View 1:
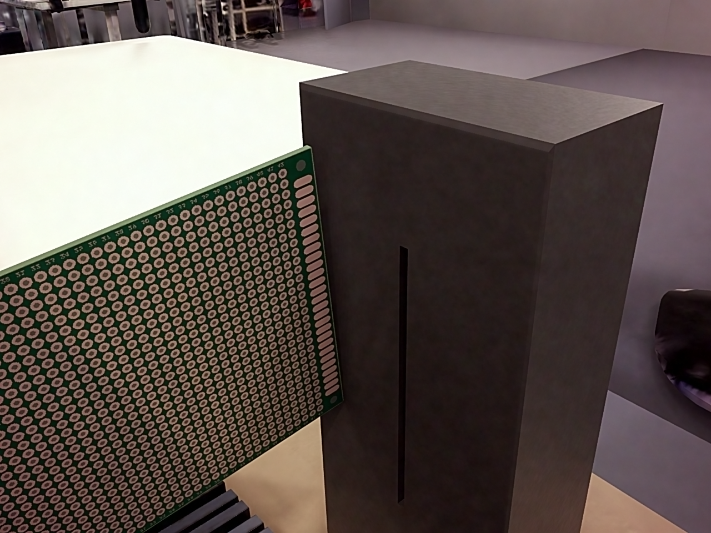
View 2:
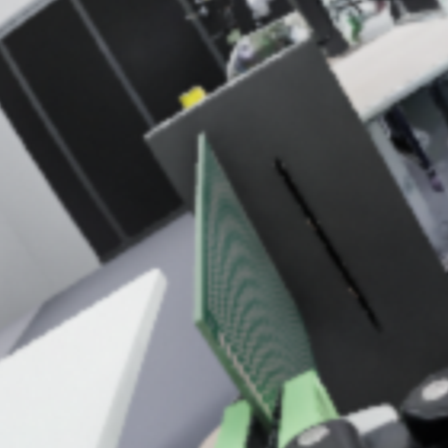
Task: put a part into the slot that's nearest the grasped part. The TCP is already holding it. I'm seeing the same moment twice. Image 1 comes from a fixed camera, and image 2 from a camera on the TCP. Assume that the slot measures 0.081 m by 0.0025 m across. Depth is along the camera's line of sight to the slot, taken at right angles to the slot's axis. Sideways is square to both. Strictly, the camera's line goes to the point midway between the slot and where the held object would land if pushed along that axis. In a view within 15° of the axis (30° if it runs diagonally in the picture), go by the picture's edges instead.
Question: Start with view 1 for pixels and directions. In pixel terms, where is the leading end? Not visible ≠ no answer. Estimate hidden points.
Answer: (328, 291)

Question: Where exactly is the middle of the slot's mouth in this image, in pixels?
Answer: (402, 391)

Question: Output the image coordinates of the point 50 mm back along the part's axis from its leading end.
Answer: (142, 393)

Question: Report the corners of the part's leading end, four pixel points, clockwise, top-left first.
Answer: (307, 145), (311, 147), (343, 400), (340, 397)

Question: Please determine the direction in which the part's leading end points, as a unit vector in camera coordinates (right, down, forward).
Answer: [0.78, -0.42, 0.47]

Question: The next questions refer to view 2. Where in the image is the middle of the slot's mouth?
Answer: (330, 250)

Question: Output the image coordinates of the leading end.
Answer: (252, 231)

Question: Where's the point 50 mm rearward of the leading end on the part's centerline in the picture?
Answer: (265, 300)

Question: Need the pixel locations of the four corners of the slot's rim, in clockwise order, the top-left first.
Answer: (271, 160), (277, 157), (384, 330), (378, 333)

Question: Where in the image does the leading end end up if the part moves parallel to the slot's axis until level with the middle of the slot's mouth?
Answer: (252, 227)

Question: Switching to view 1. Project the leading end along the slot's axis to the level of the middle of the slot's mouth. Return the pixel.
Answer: (347, 282)

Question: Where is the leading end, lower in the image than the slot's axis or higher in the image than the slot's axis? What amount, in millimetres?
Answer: higher, 30.8 mm

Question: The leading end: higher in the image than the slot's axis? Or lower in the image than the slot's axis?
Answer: higher

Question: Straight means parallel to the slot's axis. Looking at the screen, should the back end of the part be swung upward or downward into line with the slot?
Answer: upward

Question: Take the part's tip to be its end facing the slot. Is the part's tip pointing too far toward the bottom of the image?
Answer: No

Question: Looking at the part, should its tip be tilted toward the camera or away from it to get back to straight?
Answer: away

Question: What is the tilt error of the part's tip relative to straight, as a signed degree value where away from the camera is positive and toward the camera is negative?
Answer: -8°

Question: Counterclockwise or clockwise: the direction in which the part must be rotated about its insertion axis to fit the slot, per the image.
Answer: counterclockwise

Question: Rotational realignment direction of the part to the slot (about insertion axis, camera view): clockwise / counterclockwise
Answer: counterclockwise

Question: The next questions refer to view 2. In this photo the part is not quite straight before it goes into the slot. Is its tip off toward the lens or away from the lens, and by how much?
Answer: Toward the lens, 8°
